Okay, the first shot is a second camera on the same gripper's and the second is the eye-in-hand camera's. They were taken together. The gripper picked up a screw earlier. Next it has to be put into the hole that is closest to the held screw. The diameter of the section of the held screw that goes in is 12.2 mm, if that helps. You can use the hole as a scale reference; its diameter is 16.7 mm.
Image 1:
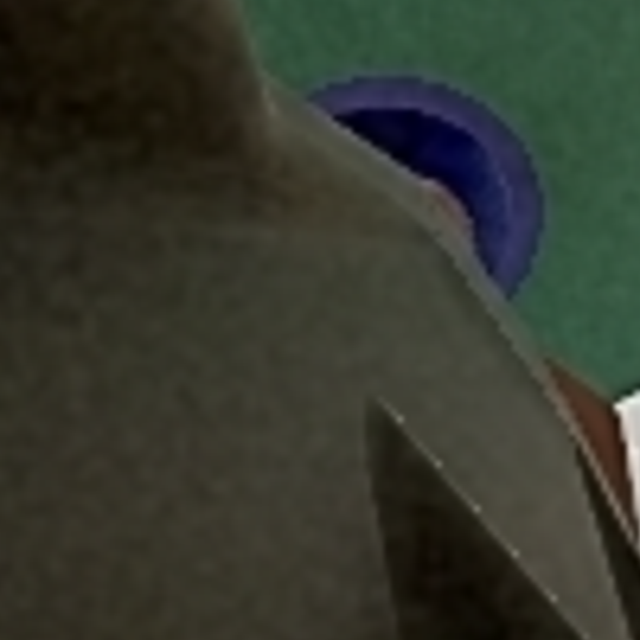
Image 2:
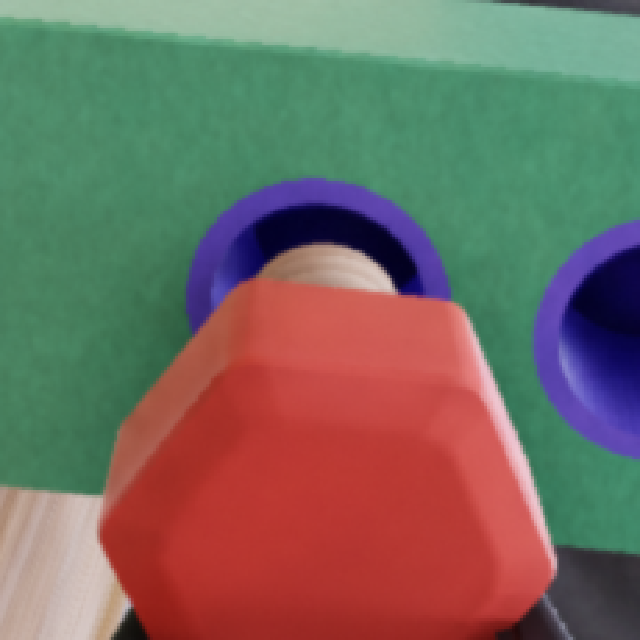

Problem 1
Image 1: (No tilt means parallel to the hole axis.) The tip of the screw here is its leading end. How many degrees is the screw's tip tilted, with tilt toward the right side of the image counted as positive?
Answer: 7°
